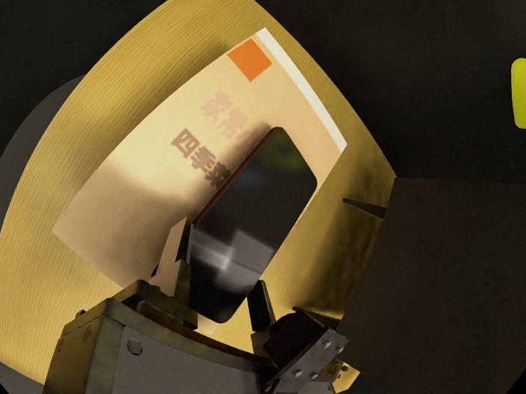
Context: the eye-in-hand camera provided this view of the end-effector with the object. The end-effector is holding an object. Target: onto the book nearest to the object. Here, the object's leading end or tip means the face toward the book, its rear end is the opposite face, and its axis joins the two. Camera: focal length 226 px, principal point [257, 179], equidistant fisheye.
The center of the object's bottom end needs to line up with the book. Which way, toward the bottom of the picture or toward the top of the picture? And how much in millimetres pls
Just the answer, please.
35 mm up
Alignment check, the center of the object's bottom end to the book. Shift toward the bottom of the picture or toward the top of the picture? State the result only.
up
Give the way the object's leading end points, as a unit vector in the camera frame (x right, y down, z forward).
[-0.60, 0.00, 0.80]
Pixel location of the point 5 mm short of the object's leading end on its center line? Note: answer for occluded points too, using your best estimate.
[250, 224]
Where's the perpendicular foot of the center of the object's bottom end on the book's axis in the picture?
[247, 175]
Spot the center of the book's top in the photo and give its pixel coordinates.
[235, 175]
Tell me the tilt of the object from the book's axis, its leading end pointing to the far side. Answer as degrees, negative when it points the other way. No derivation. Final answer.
-5
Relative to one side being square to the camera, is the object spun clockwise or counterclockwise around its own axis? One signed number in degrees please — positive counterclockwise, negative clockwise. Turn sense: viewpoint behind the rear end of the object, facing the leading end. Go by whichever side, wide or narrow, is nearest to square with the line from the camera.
-25
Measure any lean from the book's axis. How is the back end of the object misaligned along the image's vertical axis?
Tilted up
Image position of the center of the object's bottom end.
[246, 223]
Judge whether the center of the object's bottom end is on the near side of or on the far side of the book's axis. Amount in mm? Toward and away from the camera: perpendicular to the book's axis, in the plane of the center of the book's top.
10 mm to the far side
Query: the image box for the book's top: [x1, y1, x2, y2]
[50, 26, 347, 334]
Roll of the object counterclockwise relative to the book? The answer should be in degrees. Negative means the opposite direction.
-2
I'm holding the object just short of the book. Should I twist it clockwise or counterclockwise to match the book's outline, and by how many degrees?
Counterclockwise, 2 degrees.
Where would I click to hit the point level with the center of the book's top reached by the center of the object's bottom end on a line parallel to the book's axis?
[234, 217]
